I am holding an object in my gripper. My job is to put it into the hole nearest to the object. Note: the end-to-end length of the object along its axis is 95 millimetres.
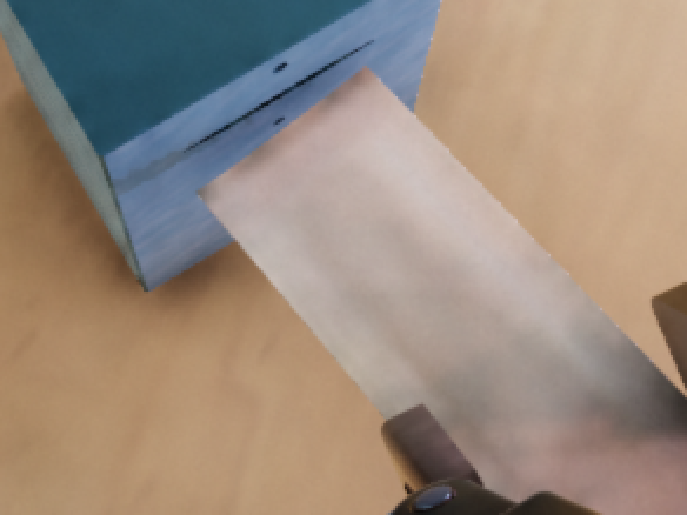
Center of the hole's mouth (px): (279, 95)
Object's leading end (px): (282, 129)
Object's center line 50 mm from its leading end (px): (484, 353)
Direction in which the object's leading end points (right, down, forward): [-0.59, -0.62, 0.52]
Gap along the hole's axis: 4.3 mm
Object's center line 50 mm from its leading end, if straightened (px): (452, 393)
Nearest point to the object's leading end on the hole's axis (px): (293, 117)
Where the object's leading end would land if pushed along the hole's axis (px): (268, 107)
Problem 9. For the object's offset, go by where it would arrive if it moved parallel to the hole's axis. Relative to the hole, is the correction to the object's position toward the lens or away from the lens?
Toward the lens
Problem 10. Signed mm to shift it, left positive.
-2.5 mm
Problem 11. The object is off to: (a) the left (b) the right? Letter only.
a
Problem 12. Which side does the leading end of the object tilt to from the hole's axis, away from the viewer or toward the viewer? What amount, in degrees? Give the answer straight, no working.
Away, 12 degrees
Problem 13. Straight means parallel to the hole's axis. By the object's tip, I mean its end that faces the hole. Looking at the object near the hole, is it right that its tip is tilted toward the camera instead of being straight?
No
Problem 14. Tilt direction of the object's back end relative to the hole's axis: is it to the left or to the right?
Right
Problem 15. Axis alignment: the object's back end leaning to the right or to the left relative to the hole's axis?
Right
